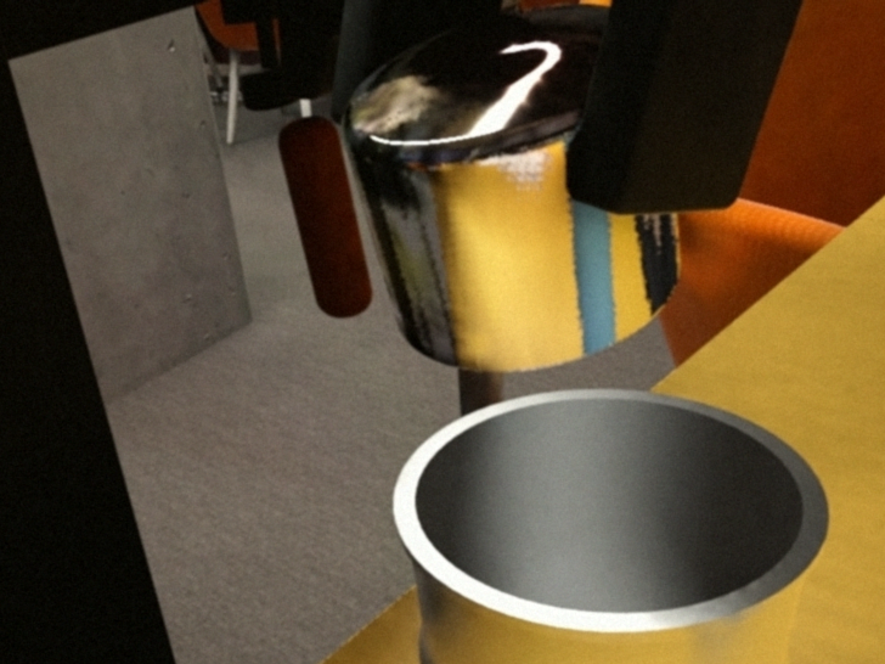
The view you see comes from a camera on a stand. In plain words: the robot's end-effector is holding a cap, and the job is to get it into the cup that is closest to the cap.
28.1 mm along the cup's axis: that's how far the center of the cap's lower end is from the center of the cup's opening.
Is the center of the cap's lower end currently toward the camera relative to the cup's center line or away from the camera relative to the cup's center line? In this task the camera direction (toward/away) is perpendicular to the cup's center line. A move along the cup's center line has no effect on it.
Away
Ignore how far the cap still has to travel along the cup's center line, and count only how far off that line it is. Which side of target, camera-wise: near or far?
Far.
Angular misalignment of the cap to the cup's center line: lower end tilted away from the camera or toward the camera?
Away
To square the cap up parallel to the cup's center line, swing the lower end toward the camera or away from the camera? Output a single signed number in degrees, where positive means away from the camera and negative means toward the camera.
-9.3
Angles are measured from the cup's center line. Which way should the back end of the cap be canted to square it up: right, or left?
It should be canted right.
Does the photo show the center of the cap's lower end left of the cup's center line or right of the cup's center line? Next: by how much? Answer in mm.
9 mm left
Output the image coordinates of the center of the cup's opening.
(598, 494)
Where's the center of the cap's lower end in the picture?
(532, 287)
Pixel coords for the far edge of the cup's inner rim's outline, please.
(594, 403)
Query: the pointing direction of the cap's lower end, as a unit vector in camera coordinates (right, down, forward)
[0.29, 0.73, 0.62]
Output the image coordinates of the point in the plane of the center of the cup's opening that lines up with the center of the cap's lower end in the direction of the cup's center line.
(534, 461)
